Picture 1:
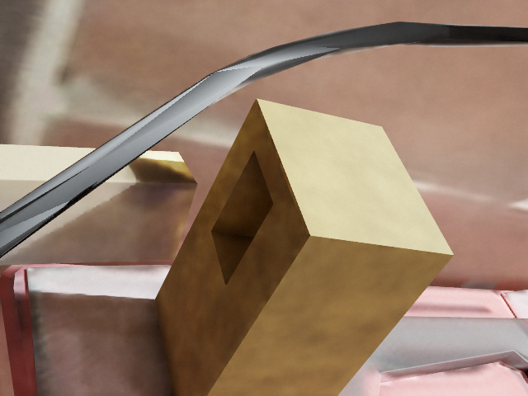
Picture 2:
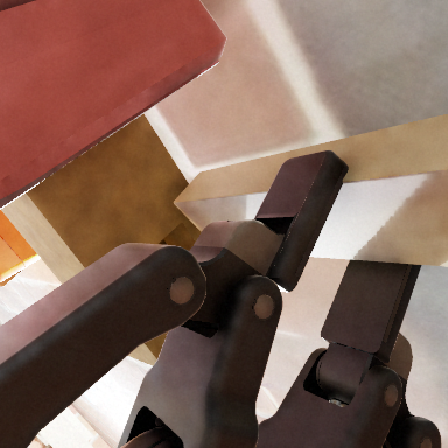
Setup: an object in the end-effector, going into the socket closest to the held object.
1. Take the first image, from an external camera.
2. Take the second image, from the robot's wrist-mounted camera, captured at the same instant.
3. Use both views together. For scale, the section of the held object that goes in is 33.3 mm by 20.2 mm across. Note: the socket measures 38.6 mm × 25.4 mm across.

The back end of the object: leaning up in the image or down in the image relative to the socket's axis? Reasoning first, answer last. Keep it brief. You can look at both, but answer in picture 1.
Leading end at (176, 206)
30 mm back along its center line: (93, 205)
If it were straight, that would be at (93, 194)
The difference has a component of 10.9 px down in the image
At about 2.98 px/mm, that's 10.9 / 2.98 = 3.7 mm
Its back end leans asin(3.7 / 30) = 7° that way, so its leading end points up in the image
Answer: down

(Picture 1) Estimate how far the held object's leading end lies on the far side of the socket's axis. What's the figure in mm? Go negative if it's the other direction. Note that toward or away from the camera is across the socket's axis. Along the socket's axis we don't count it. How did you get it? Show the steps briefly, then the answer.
Picture 1: leading end at (176, 206), socket at (239, 218)
Picture 2: leading end at (209, 211), socket at (185, 269)
Let g be the gap along the axis, d the offset away from picture 1's camera, and s the offset downward in picture 1
s ≈ -1.0 mm
In picture 1 it looks 22.7 mm out along the axis: 0.91 g + 0.42 d = 22.7
In picture 2 it looks -28.0 mm across the axis (down is positive): -1.0 d - 0.04 s = -28.0
Solving: g = 12.0 mm, d = 28.0 mm
Answer: 28.0

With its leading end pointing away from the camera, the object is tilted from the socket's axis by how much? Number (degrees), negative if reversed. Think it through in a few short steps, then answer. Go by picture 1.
Leading end at (176, 206)
30 mm back along its center line: (93, 205)
If it were straight, that would be at (93, 194)
The difference has a component of 1.2 px towards the camera
At about 0.73 px/mm, that's 1.2 / 0.73 = 1.6 mm
Its back end leans asin(1.6 / 30) = 3° that way, so its leading end points away from the camera
Answer: 3

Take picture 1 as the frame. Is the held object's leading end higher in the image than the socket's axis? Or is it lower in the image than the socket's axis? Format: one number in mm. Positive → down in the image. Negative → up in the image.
-1.0

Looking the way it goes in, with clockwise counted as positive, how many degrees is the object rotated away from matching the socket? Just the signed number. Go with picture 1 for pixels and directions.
-9
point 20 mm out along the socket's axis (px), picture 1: (182, 210)
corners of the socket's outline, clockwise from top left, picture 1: (254, 149), (273, 204), (225, 286), (211, 231)
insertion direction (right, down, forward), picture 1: [0.88, 0.14, 0.45]
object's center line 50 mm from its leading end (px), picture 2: (270, 207)
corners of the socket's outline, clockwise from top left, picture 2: (143, 256), (181, 221), (221, 281), (188, 318)
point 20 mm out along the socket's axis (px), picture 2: (209, 271)
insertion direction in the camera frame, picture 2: [-0.68, 0.13, 0.72]
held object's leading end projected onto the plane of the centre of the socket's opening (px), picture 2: (195, 212)
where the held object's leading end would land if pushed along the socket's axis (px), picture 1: (207, 211)

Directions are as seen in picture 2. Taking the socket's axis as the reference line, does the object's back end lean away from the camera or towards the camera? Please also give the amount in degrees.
towards, 7°
